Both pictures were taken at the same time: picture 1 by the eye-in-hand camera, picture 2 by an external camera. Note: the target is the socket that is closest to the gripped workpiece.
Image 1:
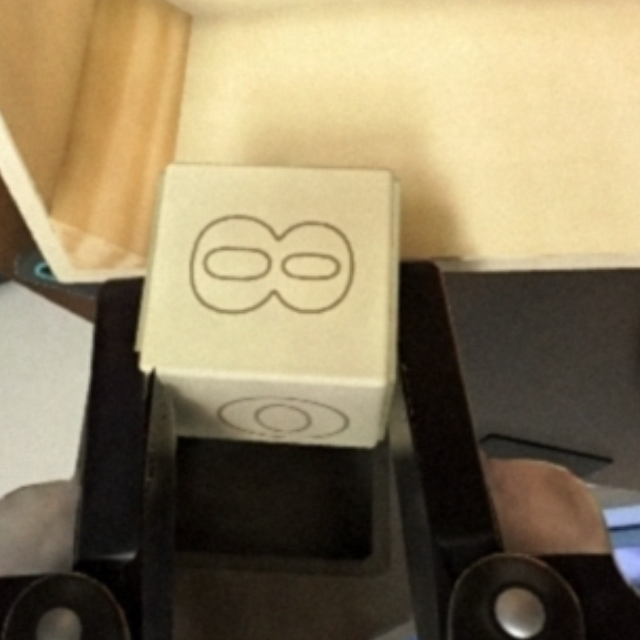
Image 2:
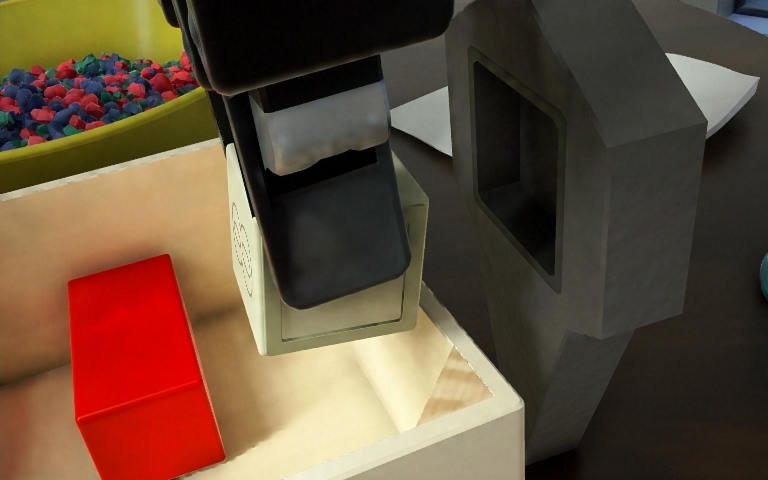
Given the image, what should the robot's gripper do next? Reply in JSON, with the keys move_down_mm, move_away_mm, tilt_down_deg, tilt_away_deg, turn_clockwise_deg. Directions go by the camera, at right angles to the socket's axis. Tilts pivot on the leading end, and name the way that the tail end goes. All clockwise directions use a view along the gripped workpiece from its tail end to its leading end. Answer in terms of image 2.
{"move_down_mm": -5.5, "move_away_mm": -6.1, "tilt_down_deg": 7, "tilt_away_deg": 5, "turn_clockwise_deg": -1}
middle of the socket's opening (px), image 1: (268,458)
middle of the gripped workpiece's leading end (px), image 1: (280,348)
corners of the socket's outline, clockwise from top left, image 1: (173,368), (372,374), (375,562), (154,550)
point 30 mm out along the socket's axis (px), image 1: (262,374)
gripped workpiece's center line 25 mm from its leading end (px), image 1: (275,280)
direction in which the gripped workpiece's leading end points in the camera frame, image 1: [0.10, 0.41, 0.91]
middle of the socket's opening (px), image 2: (512,165)
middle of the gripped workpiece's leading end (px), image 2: (397,226)
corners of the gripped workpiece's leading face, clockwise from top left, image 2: (376,124), (433,199), (420,334), (370,246)
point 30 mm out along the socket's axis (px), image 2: (361,205)
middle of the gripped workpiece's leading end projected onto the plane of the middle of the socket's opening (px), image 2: (508,196)
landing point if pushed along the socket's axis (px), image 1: (282,414)
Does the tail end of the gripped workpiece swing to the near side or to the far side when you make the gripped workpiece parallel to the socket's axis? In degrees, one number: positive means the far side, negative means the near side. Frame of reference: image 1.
9
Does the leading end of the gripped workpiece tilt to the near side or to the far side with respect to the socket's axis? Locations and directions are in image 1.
far side
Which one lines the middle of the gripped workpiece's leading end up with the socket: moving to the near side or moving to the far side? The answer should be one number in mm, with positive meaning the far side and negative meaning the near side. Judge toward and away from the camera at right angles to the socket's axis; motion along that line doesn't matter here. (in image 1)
-8
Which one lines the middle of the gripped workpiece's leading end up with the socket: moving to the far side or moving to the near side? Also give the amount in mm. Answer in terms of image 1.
near side, 8 mm
